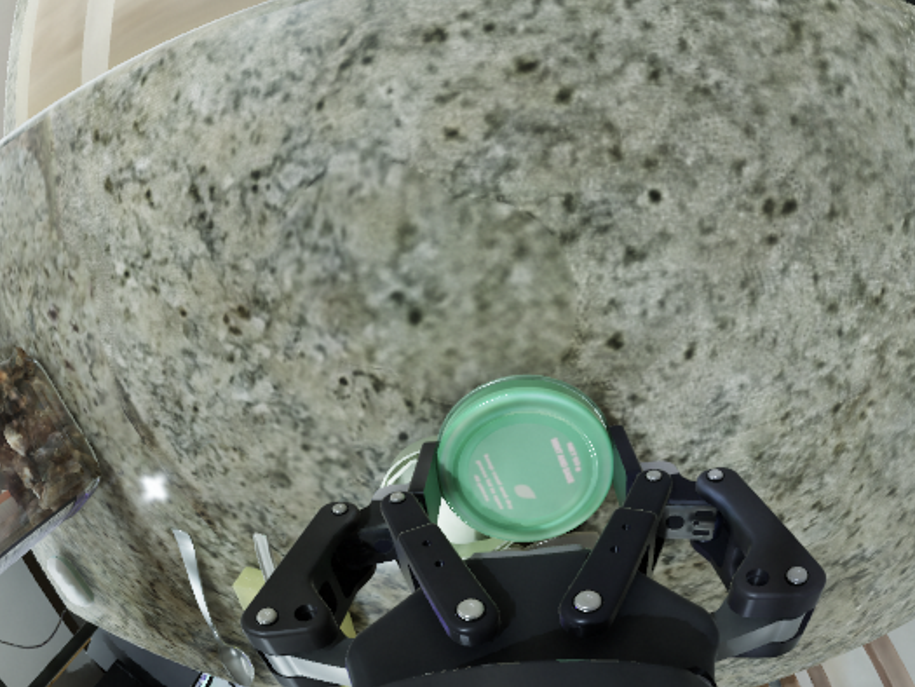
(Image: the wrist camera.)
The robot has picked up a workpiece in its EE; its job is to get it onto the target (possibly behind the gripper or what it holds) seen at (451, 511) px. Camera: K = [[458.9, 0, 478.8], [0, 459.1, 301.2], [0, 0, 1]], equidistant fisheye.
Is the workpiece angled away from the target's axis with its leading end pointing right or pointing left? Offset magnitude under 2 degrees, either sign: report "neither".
neither

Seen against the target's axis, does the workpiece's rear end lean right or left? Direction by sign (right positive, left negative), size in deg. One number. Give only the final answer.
1

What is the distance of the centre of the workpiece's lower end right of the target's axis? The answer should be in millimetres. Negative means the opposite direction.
28

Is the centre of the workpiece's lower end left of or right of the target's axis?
right

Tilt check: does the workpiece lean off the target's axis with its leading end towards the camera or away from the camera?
away

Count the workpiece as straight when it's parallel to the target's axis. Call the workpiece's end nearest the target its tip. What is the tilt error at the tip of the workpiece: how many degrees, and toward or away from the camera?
2° away from the camera

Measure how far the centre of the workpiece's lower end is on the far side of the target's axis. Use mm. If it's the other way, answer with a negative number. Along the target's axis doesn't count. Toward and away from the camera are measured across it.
-35

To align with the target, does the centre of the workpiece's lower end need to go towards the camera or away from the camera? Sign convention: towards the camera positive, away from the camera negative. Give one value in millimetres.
-35
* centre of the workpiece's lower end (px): [524, 456]
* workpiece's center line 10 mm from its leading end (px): [525, 469]
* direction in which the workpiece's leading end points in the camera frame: [0.07, -0.18, 0.98]
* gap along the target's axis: 3 mm
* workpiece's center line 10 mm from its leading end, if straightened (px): [525, 469]
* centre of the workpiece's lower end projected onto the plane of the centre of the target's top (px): [524, 453]
